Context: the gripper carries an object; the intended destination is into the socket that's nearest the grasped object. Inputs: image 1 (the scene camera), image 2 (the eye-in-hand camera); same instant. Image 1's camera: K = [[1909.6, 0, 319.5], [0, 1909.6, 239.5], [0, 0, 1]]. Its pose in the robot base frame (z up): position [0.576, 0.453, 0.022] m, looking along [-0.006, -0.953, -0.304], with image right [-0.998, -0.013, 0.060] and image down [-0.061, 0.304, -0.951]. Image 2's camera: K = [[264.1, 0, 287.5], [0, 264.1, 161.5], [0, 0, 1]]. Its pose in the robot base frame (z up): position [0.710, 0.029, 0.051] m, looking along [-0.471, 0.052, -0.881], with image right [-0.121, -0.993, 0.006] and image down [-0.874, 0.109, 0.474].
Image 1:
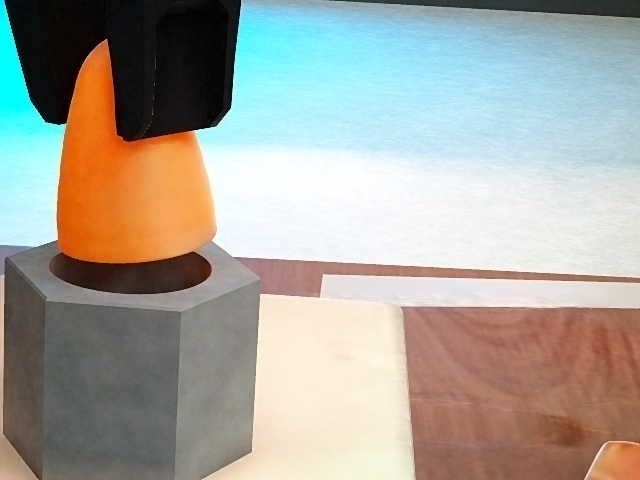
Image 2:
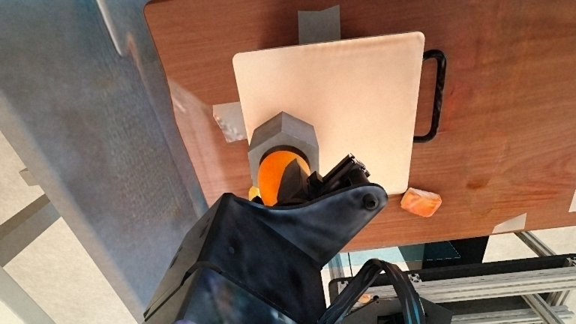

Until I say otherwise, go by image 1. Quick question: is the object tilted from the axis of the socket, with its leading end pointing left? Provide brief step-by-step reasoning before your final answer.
Leading end at (139, 239)
20 mm back along its center line: (131, 154)
If it were straight, that would be at (142, 154)
The difference has a component of 11.1 px left
At about 4.51 px/mm, that's 11.1 / 4.51 = 2.5 mm
Its tail end leans asin(2.5 / 20) = 7° that way, so its leading end points right
Answer: No
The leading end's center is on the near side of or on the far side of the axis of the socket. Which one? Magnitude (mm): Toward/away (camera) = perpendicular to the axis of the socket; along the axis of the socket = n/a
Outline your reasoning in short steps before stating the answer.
Image 1: leading end at (139, 239), socket at (132, 266)
Image 2: leading end at (284, 174), socket at (284, 167)
Let g be the gap along the axis, d the offset away from image 1's camera, and s the offset to the right in image 1
s ≈ 1.4 mm
In image 1 it looks 6.1 mm out along the axis: 0.95 g + 0.32 d = 6.1
In image 2 it looks -0.1 mm across the axis (right is positive): 0.97 d + 0.23 s = -0.1
Solving: g = 6.6 mm, d = -0.4 mm
Answer: Near side, 0.4 mm
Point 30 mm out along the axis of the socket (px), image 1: (136, 138)
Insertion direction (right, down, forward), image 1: [-0.06, 0.95, 0.30]
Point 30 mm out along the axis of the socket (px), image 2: (284, 191)
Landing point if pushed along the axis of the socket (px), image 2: (284, 169)
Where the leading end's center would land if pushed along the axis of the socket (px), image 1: (138, 267)
